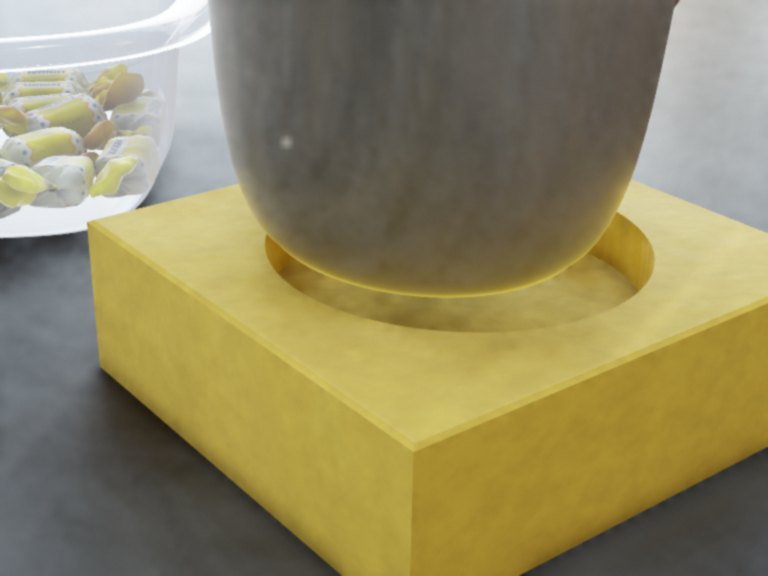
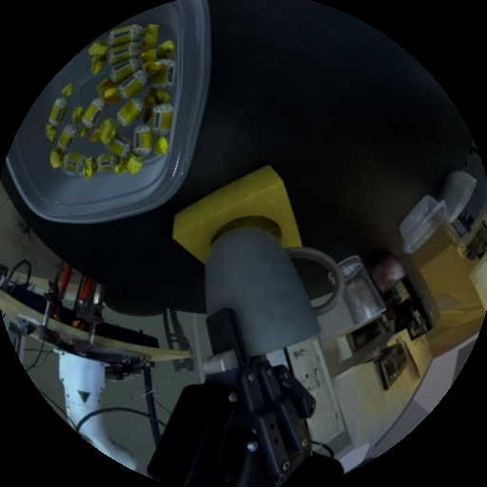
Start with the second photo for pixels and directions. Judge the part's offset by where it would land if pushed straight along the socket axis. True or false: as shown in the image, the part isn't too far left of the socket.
False
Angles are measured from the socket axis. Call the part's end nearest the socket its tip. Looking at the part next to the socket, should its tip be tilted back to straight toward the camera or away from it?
Its tip should be tilted back away from the camera.
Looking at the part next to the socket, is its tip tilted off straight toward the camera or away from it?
Its tip is tilted off toward the camera.
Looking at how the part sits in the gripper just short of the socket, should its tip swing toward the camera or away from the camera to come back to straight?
Its tip should swing 3° away from the camera.
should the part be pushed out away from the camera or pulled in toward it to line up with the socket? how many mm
pushed out away from the camera, 2 mm
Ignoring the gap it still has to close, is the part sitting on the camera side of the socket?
Yes
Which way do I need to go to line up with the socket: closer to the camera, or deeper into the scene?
Deeper into the scene.
